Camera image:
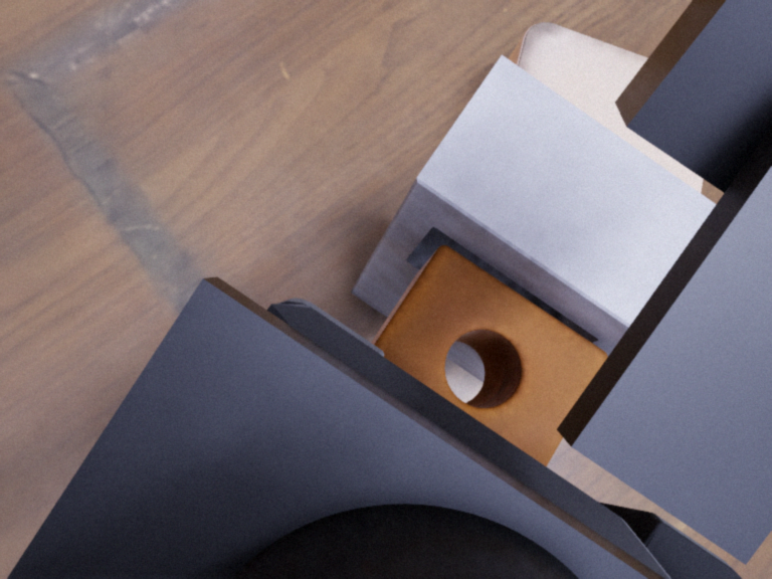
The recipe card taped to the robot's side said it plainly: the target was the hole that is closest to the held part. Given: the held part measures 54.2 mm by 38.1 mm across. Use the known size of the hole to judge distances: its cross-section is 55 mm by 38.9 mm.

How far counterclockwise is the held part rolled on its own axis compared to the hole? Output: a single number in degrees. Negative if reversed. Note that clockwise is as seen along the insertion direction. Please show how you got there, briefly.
Across its leading end, its midline runs from (430,256) to (582,358)
Matched to the hole, that would run from (430,255) to (581,358)
So it's rolled about 2° counterclockwise
=> +2
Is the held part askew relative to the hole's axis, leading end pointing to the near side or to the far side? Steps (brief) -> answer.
Leading end at (506,307)
20 mm back along its center line: (470,364)
If it were straight, that would be at (472,364)
The difference has a component of 0.9 px to the far side
At about 0.79 px/mm, that's 0.9 / 0.79 = 1.1 mm
Its tail end leans asin(1.1 / 20) = 3° that way, so its leading end points to the near side
=> near side
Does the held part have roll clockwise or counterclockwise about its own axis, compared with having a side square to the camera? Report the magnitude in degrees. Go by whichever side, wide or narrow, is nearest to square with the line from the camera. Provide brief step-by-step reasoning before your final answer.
Across its leading end, its midline runs from (430,256) to (582,358)
Square to the camera, that would run from (428,260) to (587,357)
So it's rolled about 10° clockwise
=> 10° clockwise
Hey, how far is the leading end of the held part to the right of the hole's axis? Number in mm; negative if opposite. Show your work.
Leading end at (506,307), hole at (493,296)
Gap along the axis ≈ 1.7 mm
Pushed straight in, it lands at (509,302)
Its miss has a component of 16.8 px right
Scale that way ≈ 3.4 px/mm
Offset = 16.8 / 3.4 = 4.9 mm
=> +4.9
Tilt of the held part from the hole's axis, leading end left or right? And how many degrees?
1° right
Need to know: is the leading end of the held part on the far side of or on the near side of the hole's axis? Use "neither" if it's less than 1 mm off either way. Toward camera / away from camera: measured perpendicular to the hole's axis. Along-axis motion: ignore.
near side
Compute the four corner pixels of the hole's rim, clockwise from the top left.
(433,226), (599,340), (542,353), (405,260)
